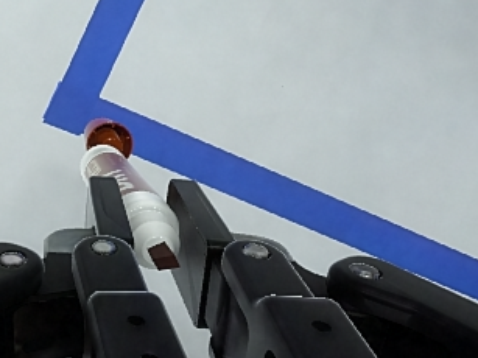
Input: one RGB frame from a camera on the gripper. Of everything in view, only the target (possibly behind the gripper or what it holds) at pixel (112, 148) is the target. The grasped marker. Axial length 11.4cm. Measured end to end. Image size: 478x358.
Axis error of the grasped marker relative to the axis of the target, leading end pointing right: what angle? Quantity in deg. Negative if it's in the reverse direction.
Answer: 3
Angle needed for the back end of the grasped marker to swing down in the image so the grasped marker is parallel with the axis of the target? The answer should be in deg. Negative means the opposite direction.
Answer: 4
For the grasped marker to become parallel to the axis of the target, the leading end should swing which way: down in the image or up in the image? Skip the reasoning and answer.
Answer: up
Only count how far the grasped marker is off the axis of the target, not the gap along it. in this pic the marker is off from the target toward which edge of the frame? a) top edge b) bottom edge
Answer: b
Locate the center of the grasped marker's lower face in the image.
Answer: (102, 166)
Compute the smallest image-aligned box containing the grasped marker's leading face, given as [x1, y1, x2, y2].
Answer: [80, 144, 125, 188]
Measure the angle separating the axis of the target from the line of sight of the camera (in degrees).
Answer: 17
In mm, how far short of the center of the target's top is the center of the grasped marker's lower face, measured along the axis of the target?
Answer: 3 mm
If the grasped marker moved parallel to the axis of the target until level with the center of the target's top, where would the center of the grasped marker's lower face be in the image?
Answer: (101, 165)
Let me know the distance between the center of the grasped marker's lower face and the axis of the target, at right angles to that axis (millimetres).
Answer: 8
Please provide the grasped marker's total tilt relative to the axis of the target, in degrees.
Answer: 5
